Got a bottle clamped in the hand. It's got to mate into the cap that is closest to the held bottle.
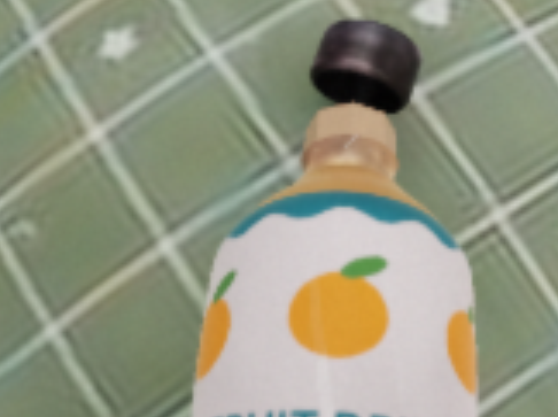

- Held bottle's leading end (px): (351, 131)
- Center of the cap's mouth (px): (358, 92)
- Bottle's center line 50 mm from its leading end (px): (341, 291)
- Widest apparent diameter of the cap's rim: 92 px
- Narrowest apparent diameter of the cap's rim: 35 px
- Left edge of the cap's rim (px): (313, 79)
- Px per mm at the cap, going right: 3.5
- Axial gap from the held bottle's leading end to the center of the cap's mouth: 13.2 mm
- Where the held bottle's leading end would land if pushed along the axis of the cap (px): (364, 91)
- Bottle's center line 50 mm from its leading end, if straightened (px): (296, 301)
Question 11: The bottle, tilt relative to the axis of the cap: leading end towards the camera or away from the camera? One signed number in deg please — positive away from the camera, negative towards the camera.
20
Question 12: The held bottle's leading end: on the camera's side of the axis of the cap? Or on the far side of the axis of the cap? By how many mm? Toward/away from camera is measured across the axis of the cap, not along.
Unclear from this view: somewhere between 12.0 mm to the camera's side and 1.0 mm to the camera's side. I'd look again from closer, or from another side.
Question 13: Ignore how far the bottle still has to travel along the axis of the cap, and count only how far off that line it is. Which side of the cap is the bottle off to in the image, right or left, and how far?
Right, 1.6 mm
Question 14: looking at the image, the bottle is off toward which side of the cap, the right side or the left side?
the right side
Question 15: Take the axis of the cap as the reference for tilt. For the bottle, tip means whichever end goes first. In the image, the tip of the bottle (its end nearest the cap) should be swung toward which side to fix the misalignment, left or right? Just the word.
right
